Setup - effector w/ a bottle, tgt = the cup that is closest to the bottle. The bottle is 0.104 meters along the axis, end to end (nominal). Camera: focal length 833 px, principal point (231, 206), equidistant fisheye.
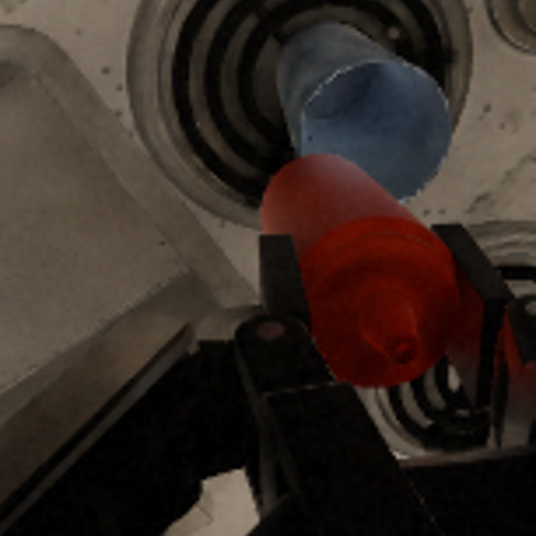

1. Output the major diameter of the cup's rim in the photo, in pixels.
155
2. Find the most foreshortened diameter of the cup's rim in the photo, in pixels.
139
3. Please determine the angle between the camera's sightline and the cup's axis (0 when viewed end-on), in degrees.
27
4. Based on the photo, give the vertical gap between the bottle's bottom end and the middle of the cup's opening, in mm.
14.2
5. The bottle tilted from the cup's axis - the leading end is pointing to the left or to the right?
Right
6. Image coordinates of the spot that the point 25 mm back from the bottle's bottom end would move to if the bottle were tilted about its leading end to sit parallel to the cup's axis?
(341, 253)
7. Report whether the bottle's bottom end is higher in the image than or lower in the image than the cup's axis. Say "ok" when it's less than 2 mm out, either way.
Lower
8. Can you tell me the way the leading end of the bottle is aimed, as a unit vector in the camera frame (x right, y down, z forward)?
[-0.03, -0.21, 0.98]
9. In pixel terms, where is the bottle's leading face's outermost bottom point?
(318, 268)
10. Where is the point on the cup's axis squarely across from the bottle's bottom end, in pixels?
(390, 155)
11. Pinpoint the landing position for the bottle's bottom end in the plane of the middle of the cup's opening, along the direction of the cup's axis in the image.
(308, 190)
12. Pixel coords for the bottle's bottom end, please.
(319, 211)
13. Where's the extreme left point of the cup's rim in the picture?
(299, 141)
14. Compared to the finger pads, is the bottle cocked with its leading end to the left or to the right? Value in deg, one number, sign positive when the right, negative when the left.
-1
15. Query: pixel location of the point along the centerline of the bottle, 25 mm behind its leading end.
(332, 232)
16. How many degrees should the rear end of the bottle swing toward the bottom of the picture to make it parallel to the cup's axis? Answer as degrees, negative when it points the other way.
+13
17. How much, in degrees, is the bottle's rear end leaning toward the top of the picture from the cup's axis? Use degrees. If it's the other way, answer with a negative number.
+13
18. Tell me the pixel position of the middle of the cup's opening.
(376, 138)
